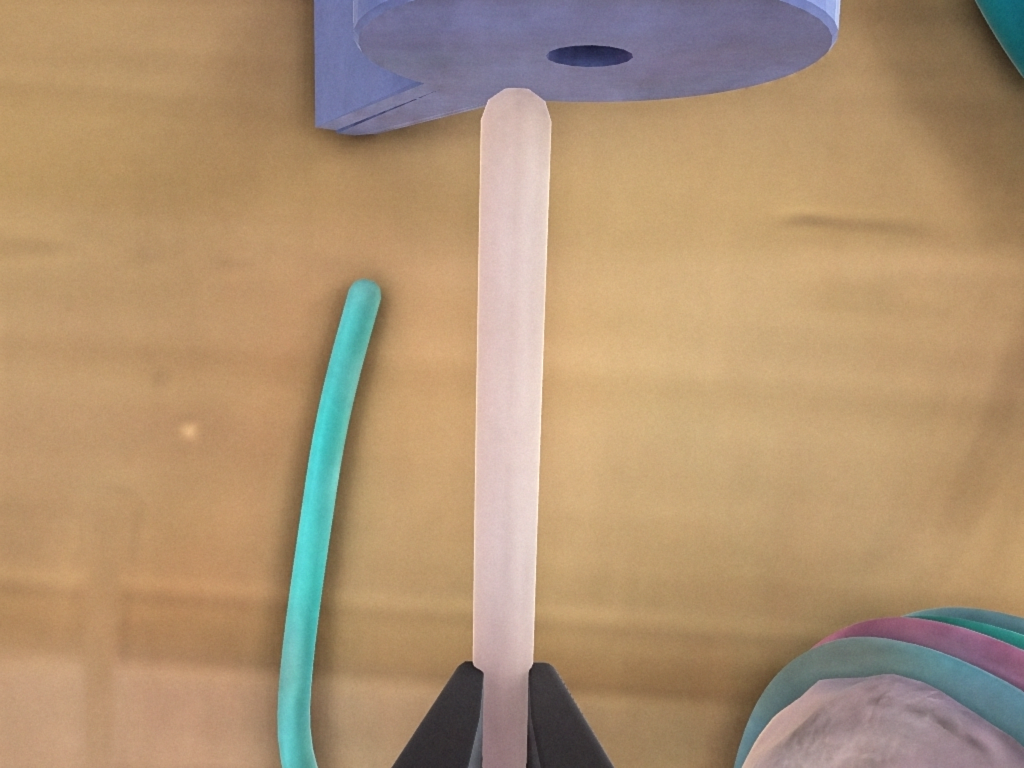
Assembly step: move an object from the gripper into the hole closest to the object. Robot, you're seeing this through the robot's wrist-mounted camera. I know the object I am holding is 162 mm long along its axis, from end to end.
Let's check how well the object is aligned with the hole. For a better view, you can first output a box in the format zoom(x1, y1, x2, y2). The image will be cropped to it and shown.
zoom(260, 10, 700, 450)
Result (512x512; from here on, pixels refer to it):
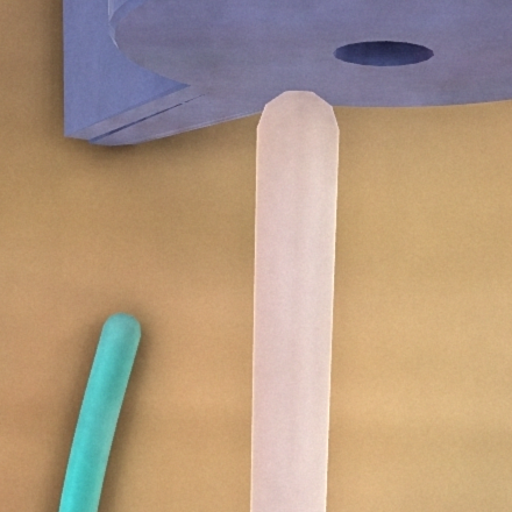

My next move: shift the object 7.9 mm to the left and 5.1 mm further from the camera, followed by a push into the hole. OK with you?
Not yet. That move goes the wrong way. Swing the object's back end 6° nearer to the camera, pivoting on its leading end. Move the object 7.9 mm to the right and 5.1 mm further from the camera. Then slide it straight in.
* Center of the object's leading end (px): (298, 92)
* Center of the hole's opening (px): (383, 54)
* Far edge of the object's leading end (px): (300, 95)
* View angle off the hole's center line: 76°
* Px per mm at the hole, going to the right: 10.3
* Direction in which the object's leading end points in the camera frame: [0.02, -0.97, -0.23]
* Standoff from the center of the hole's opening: 4.7 mm
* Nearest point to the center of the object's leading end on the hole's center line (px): (381, 104)
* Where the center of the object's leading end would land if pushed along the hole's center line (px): (299, 39)
